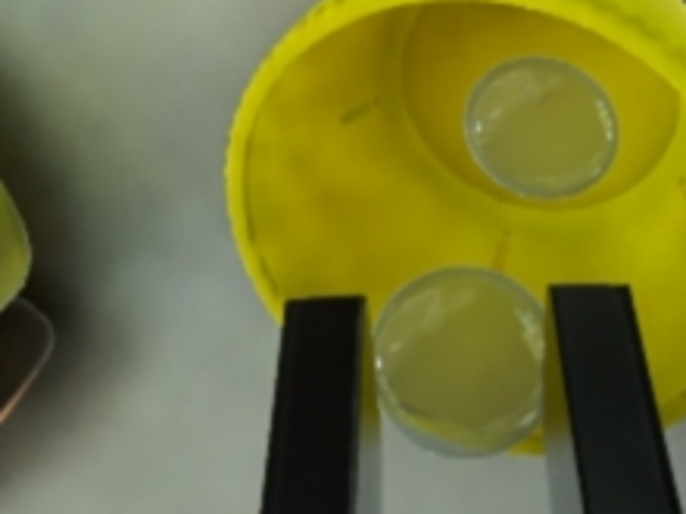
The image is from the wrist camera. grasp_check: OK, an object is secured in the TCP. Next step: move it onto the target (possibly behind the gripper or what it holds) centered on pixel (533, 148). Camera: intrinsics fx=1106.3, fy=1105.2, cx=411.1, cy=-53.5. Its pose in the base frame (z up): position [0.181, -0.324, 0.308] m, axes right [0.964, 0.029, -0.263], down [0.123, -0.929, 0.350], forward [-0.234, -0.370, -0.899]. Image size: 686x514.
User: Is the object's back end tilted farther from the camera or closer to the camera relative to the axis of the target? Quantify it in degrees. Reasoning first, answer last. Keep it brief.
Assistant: Leading end at (464, 347)
10 mm back along its center line: (467, 414)
If it were straight, that would be at (440, 421)
The difference has a component of 13.1 px closer to the camera
At about 8.25 px/mm, that's 13.1 / 8.25 = 1.6 mm
Its back end leans asin(1.6 / 10) = 9° that way, so its leading end points farther from the camera
So: 9 degrees closer
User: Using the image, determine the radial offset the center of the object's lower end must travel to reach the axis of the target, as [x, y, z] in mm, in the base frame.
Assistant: [1.3, 3.5, 0.0]
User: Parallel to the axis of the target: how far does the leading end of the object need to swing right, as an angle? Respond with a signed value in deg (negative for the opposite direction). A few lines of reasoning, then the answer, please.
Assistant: Leading end at (464, 347)
10 mm back along its center line: (467, 414)
If it were straight, that would be at (440, 421)
The difference has a component of 23.9 px right
At about 11.19 px/mm, that's 23.9 / 11.19 = 2.1 mm
Its back end leans asin(2.1 / 10) = 12° that way, so its leading end points left
So: 12
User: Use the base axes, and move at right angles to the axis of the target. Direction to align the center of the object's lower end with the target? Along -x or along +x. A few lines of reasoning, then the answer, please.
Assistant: Move right ≈ 0.6 mm, along [0.98, -0.20, 0.00]
Move farther from the camera ≈ -3.6 mm, along [-0.20, -0.98, 0.00]
x: 0.6 × 0.98 + -3.6 × -0.2 = 1.3 mm
So: +x
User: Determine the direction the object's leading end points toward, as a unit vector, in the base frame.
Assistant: [-0.24, -0.11, -0.96]
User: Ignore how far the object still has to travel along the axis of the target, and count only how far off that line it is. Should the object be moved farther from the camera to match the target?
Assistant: No
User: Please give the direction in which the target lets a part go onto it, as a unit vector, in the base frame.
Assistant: [0.00, 0.00, -1.00]
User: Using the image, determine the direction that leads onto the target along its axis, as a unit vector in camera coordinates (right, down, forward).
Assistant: [0.26, -0.35, 0.90]
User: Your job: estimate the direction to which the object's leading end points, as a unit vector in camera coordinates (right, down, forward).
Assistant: [0.02, -0.26, 0.97]
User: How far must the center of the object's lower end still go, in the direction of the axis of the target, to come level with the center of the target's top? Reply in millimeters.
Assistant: 32.9 mm
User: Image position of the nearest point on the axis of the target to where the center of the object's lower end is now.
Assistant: (478, 321)
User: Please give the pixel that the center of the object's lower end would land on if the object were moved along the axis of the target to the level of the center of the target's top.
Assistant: (521, 170)
